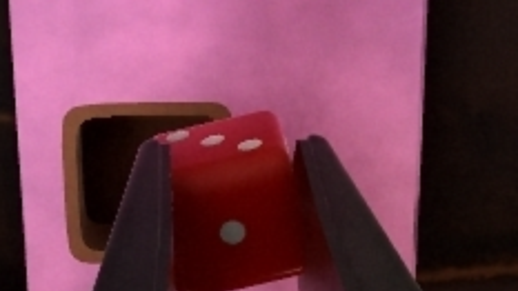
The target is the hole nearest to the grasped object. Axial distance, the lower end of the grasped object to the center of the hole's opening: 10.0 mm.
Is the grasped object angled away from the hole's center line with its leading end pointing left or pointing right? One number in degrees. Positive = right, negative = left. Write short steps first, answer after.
Leading end at (224, 176)
10 mm back along its center line: (229, 212)
If it were straight, that would be at (230, 207)
The difference has a component of 1.2 px left
At about 9.51 px/mm, that's 1.2 / 9.51 = 0.1 mm
Its back end leans asin(0.1 / 10) = 1° that way, so its leading end points right
Final answer: +1
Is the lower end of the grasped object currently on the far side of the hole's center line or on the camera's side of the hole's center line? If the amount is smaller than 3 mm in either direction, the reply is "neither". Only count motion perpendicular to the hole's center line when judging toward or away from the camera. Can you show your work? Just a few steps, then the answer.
Leading end at (224, 176), hole at (149, 184)
Gap along the axis ≈ 10.0 mm
Pushed straight in, it lands at (219, 149)
Its miss has a component of 28.6 px towards the camera
Scale that way ≈ 7.77 px/mm
Offset = 28.6 / 7.77 = 3.7 mm
Final answer: Camera's side
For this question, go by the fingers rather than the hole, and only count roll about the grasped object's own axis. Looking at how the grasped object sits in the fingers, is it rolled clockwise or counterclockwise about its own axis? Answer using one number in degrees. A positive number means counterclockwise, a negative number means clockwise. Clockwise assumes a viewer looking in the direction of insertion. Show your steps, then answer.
Across its leading end, its midline runs from (161, 191) to (287, 161)
Square in the fingers, that would run from (159, 178) to (289, 173)
So it's rolled about 12° counterclockwise
Final answer: +12
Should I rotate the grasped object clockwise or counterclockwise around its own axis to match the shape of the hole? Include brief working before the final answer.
Across its leading end, its midline runs from (161, 191) to (287, 161)
Matched to the hole, that would run from (159, 177) to (289, 174)
So it's rolled about 13° counterclockwise
Final answer: Clockwise
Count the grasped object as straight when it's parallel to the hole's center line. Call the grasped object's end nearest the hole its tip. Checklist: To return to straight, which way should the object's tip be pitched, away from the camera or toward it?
The tip should be pitched 3° away from the camera.
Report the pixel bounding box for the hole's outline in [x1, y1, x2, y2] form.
[74, 113, 221, 252]
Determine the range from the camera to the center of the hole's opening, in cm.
14.1 cm
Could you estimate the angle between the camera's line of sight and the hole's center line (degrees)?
20°
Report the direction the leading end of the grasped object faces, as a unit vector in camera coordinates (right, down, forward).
[-0.07, -0.35, 0.93]
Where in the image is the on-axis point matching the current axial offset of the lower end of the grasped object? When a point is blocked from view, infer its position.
(149, 213)
